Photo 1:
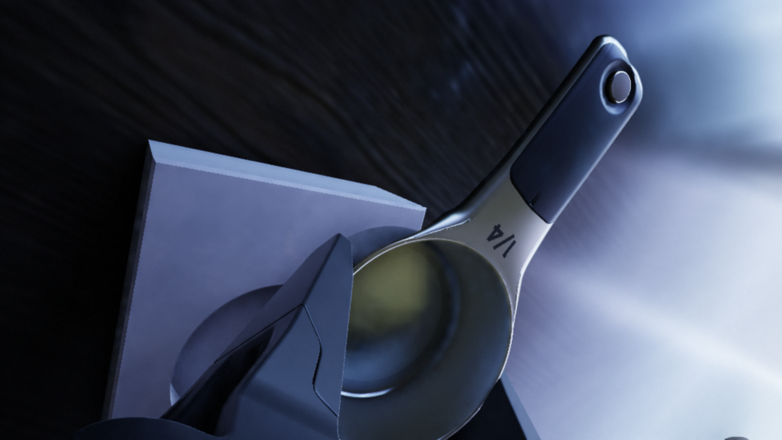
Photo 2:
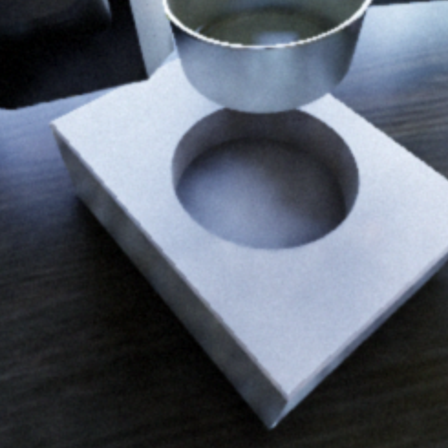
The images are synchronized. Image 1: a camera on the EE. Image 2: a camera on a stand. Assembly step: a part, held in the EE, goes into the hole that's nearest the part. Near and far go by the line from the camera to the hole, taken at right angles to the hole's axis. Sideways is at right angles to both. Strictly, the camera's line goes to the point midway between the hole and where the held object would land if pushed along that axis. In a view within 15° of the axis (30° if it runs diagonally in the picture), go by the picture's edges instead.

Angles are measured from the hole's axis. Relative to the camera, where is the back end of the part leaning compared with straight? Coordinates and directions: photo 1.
Toward the camera
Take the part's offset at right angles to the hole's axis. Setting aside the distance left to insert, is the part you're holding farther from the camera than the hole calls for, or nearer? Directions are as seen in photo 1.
Nearer
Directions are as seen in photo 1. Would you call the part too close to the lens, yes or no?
Yes
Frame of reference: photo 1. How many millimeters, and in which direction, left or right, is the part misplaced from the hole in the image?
35.2 mm, right
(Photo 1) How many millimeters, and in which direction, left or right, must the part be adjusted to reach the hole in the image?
35.2 mm, left
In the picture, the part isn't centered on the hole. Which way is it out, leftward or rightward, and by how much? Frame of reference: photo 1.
Rightward, 35.2 mm
